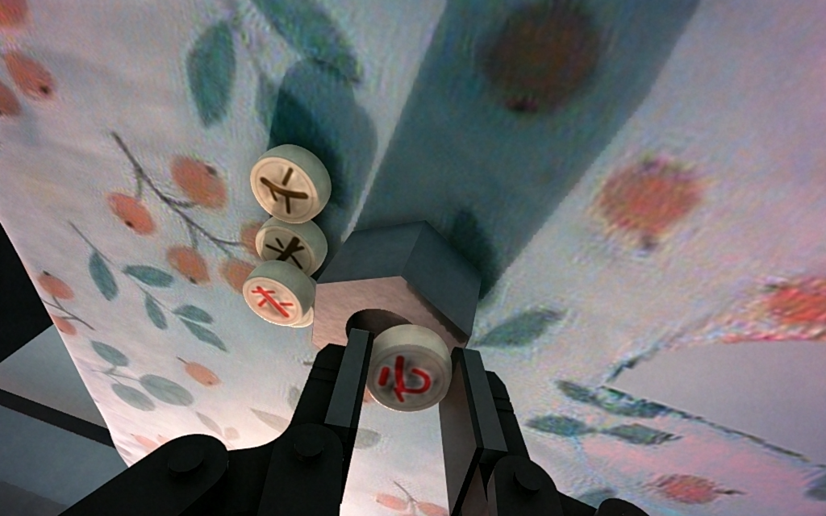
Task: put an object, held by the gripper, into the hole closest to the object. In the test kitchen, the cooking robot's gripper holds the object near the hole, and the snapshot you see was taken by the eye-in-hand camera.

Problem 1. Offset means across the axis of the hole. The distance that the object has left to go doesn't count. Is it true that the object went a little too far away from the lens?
No
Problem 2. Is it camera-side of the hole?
Yes.
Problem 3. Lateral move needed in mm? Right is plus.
-9.0 mm
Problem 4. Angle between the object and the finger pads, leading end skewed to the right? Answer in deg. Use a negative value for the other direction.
0
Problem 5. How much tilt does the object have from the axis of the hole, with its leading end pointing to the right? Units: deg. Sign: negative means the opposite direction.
-10
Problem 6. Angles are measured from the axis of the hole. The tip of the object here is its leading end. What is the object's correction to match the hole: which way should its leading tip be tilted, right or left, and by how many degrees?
Right, 10 degrees
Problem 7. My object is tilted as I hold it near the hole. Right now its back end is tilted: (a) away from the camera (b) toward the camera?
b
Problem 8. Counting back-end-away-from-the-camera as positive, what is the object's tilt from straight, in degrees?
-16 degrees
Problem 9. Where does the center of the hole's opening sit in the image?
[384, 339]
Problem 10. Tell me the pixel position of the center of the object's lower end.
[408, 357]
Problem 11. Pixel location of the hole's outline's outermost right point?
[423, 354]
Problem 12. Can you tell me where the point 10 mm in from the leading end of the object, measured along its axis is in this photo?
[408, 380]
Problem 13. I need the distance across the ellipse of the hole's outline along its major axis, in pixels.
83 px
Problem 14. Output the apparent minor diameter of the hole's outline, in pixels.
53 px
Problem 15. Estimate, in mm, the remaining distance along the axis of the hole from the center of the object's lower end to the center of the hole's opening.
5.0 mm
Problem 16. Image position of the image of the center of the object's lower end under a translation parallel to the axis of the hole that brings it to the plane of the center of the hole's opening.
[412, 345]
